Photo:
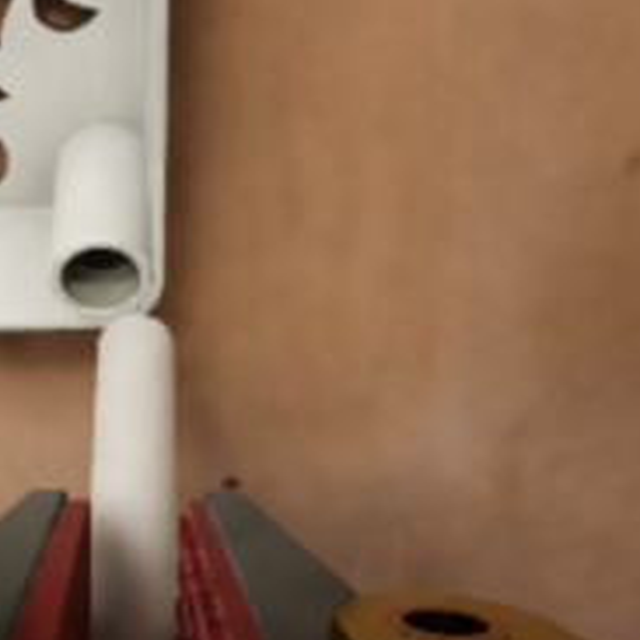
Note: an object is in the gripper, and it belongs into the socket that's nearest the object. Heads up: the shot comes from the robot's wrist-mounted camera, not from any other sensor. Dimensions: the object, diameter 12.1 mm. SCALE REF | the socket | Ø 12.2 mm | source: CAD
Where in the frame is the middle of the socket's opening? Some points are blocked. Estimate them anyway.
(100, 281)

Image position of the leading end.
(135, 345)

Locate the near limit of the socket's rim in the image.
(100, 248)

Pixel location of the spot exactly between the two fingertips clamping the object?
(133, 589)

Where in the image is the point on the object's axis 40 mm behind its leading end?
(133, 535)

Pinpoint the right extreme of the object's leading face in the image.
(172, 346)

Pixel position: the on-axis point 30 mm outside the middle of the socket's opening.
(95, 441)

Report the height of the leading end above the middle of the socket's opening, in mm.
4 mm

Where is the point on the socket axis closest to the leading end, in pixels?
(100, 300)

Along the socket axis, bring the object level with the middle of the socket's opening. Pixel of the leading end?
(135, 328)

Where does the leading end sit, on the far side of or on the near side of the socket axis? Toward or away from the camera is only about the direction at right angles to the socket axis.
far side

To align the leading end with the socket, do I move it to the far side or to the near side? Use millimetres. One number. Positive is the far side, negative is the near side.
-10

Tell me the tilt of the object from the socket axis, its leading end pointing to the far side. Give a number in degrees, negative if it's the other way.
9
